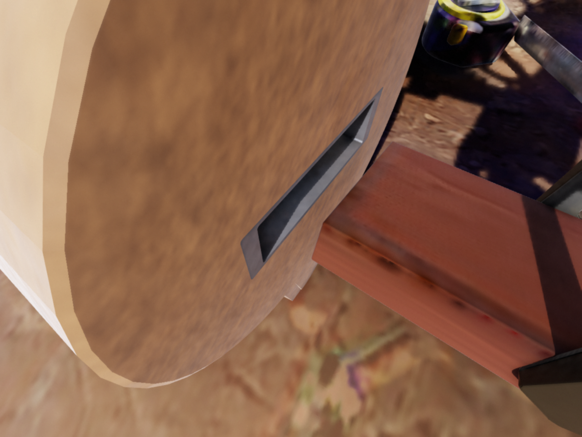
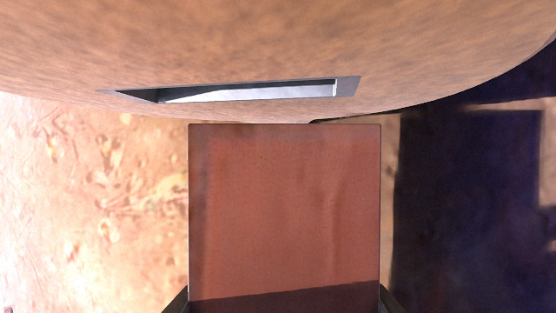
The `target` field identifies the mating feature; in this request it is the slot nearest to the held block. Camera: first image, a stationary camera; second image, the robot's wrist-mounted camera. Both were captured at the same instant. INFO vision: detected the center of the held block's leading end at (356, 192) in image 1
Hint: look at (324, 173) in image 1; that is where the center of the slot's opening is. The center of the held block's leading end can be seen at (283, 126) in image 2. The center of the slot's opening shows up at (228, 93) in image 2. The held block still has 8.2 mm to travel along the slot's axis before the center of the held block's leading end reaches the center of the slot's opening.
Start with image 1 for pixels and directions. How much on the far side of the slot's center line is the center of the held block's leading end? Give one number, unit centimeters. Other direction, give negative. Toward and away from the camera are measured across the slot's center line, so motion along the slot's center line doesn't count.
2.16
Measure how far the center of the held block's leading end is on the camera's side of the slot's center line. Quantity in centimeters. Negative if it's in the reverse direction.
-2.16
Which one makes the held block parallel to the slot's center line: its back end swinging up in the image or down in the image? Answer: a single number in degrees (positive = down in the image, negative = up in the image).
0
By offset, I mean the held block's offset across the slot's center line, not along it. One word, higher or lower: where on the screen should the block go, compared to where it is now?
higher
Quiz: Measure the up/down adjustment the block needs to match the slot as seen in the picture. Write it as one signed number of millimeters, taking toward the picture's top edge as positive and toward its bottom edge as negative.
+0.8 mm
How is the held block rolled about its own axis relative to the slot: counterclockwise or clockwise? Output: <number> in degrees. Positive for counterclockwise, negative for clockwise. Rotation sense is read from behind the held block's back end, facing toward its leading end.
-11
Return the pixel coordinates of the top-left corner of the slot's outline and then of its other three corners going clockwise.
(375, 97), (362, 142), (263, 263), (257, 228)
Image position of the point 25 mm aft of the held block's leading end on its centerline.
(421, 224)
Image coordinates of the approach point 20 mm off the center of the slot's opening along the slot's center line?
(384, 203)
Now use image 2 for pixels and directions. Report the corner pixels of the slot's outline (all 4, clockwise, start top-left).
(112, 90), (337, 78), (335, 96), (157, 103)
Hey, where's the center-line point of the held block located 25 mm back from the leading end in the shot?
(283, 196)
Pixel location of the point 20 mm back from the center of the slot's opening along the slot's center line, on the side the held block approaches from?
(228, 160)
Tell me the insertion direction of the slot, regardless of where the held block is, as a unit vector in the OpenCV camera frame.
[0.01, -1.00, -0.02]
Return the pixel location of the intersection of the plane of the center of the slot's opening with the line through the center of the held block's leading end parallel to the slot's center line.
(283, 102)
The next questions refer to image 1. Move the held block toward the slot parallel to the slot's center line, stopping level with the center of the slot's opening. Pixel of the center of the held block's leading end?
(337, 182)
